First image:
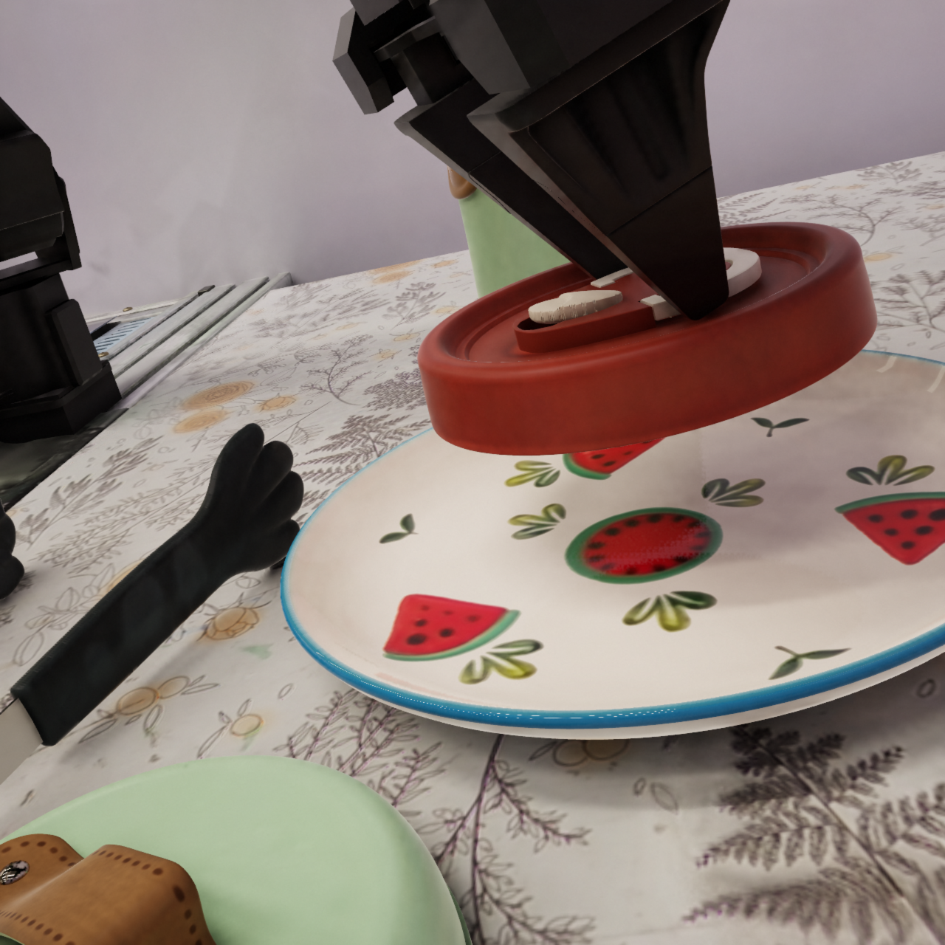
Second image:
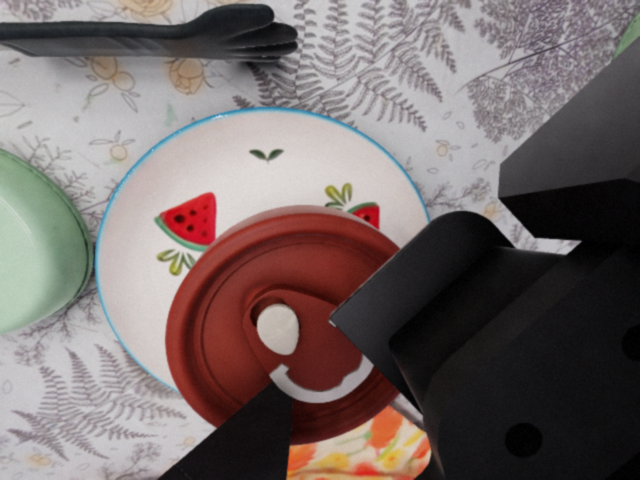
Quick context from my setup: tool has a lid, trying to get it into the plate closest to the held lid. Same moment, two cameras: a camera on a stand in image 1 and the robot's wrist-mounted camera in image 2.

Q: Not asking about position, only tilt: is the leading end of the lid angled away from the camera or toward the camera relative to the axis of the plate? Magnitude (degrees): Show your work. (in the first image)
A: If it were straight, the lid would be seen about 72° from end-on
It's seen about 73° from end-on
Its rear end leans 73 - 72 = 1° away from the camera, so its leading end points toward the camera
=> toward, 1°
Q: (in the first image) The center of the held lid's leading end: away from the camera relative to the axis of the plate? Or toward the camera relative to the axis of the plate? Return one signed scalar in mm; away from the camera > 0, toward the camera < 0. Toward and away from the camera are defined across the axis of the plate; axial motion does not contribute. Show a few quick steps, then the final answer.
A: The first image: leading end at (643, 360), plate at (649, 479)
The second image: leading end at (304, 319), plate at (284, 290)
Let g be the gap along the axis, d the offset away from the first image's camera, and s the offset to the right in the first image
s ≈ 4.2 mm
In the first image it looks 31.3 mm out along the axis: 0.91 g + 0.41 d = 31.3
In the second image it looks 9.4 mm across the axis (right is positive): 0.92 d + 0.39 s = 9.4
Solving: g = 30.6 mm, d = 8.4 mm
=> 8.4
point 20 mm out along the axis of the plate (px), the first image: (636, 411)
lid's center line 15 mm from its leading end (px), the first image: (631, 307)
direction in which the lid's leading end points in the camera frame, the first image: [0.27, 0.90, 0.35]
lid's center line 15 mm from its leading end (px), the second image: (307, 338)
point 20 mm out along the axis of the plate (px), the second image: (285, 308)
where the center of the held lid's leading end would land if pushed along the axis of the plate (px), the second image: (299, 290)
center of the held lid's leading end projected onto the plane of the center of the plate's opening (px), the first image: (661, 464)
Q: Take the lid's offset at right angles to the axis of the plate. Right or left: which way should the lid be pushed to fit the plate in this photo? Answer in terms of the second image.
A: It should be pushed to the left.
